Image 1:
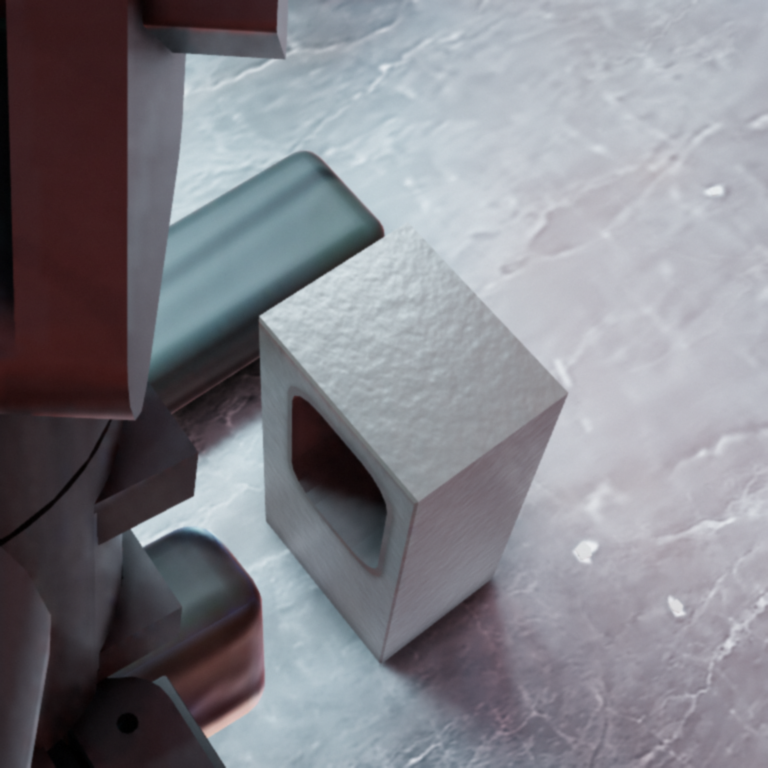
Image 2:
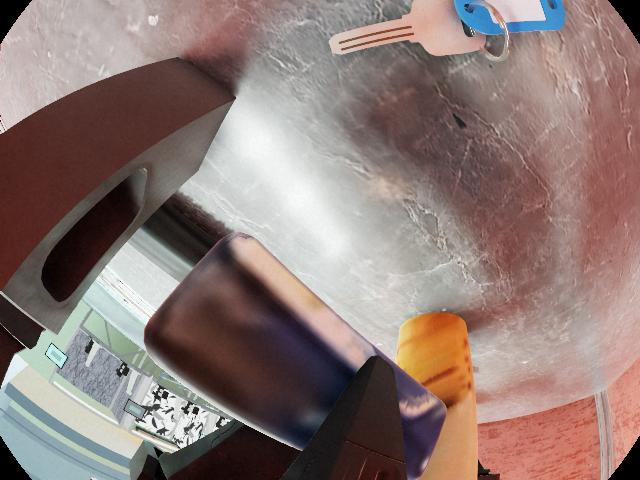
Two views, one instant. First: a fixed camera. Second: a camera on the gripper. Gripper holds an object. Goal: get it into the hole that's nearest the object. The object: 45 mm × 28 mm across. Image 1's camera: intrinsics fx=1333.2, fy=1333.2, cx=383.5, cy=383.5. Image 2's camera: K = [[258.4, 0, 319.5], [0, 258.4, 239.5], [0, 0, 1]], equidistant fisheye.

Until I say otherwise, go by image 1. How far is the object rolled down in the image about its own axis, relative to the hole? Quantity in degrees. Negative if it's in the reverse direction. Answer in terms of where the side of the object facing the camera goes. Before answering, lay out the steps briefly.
Across its leading end, its midline runs from x=216, y=572 to x=269, y=640
Matched to the hole, that would run from x=216, y=567 to x=268, y=645
So it's rolled about 13° up in the image
Answer: -13

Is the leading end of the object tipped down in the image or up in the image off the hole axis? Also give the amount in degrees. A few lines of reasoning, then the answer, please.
Leading end at x=242, y=606
20 mm back along its center line: x=159, y=653
If it were straight, that would be at x=163, y=662
The difference has a component of 9.5 px up in the image
At about 4.86 px/mm, that's 9.5 / 4.86 = 2.0 mm
Its rear end leans asin(2.0 / 20) = 6° that way, so its leading end points down in the image
Answer: Down, 6°

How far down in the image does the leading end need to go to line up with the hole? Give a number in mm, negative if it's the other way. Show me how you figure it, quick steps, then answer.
Leading end at x=242, y=606, hole at x=336, y=485
Gap along the axis ≈ 32.2 mm
Pushed straight in, it lands at x=361, y=520
Its miss has a component of 42.8 px down in the image
Scale that way ≈ 4.54 px/mm
Offset = 42.8 / 4.54 = 9.4 mm
Answer: -9.4

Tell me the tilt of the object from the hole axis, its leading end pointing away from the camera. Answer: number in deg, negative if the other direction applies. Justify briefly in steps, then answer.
If it were straight, the object would be seen about 81° from end-on
It's seen about 74° from end-on
Its rear end leans 81 - 74 = 7° towards the camera, so its leading end points away from the camera
Answer: +7

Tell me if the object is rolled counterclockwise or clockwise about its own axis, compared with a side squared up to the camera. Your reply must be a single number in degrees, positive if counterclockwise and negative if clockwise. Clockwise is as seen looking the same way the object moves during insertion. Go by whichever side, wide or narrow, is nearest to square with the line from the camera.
+30

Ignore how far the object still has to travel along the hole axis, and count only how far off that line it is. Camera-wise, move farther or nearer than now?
Farther

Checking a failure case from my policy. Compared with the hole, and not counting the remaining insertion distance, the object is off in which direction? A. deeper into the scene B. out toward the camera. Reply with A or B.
B
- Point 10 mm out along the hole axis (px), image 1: x=299, y=511
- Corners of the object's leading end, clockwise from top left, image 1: x=211, y=519, x=267, y=589, x=270, y=687, x=219, y=620
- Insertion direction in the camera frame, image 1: [0.78, -0.53, 0.34]
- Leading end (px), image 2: x=183, y=280
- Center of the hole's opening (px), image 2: x=98, y=234
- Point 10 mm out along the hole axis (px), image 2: x=119, y=253
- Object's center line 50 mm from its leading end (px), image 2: x=306, y=379
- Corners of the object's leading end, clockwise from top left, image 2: x=233, y=225, x=216, y=246, x=143, y=329, x=137, y=331
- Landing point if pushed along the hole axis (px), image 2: x=101, y=214

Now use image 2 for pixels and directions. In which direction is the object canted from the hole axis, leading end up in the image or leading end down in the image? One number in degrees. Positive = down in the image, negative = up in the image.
-9
